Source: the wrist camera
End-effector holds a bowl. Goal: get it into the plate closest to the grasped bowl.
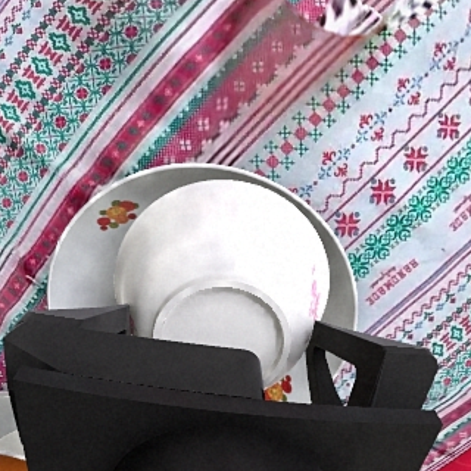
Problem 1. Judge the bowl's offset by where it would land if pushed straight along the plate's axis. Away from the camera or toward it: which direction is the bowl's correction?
Away from the camera.

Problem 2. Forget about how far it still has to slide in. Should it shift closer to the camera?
No

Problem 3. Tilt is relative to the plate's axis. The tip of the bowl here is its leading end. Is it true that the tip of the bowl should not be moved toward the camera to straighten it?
No

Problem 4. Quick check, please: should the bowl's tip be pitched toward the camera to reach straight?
Yes

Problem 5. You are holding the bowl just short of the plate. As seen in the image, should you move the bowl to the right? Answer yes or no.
No

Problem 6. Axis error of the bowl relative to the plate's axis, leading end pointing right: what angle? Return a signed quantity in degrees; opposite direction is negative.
-3

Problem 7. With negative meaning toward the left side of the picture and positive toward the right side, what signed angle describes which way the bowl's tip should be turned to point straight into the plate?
+3°
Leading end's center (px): [221, 287]
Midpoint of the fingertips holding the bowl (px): [220, 325]
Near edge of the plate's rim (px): [222, 170]
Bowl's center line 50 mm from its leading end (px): [221, 335]
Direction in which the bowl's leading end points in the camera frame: [0.03, -0.37, 0.93]
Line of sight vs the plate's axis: 32 degrees
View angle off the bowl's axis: 23 degrees
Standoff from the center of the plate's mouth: 6 mm
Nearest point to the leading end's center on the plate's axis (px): [196, 331]
